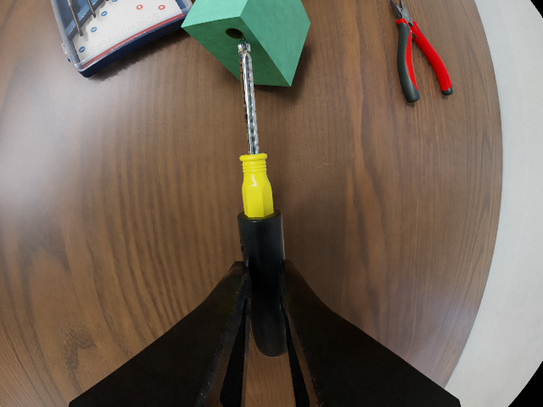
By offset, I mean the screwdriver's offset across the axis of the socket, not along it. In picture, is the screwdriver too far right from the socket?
Yes
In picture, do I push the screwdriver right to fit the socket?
No
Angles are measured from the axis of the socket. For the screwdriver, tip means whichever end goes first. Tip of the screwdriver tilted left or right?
Left
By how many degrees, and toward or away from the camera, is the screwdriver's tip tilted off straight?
5 degrees, toward the camera.
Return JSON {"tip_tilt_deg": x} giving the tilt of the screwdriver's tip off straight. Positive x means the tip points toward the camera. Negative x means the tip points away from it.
{"tip_tilt_deg": 5}
